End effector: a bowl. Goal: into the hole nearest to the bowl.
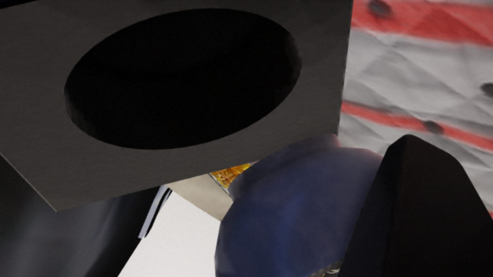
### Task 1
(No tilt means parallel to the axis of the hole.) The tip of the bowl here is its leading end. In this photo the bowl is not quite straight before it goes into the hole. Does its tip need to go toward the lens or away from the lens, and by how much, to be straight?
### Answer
Away from the lens, 11°
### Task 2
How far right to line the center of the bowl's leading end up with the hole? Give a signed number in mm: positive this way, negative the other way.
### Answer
-12.4
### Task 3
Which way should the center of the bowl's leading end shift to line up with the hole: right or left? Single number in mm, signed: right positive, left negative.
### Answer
-12.4
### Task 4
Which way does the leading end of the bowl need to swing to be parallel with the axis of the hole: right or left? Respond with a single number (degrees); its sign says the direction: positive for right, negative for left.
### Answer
11
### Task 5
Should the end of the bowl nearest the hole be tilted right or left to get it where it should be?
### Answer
right
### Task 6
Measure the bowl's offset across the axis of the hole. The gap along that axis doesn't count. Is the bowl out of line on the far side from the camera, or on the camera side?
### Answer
On the far side from the camera, 3.3 mm.
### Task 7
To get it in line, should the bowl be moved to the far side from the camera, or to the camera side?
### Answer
To the camera side, 3.3 mm.
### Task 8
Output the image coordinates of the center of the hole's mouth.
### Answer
(187, 89)
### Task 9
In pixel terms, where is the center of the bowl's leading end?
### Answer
(282, 164)
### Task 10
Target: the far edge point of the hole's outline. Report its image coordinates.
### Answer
(207, 142)
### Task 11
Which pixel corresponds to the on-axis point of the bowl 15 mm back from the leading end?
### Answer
(322, 243)
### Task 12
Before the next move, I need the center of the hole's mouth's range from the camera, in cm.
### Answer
11.5 cm
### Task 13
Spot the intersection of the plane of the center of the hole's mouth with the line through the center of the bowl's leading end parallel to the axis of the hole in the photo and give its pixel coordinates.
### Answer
(257, 81)
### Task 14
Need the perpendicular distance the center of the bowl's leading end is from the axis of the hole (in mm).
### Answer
12.8 mm
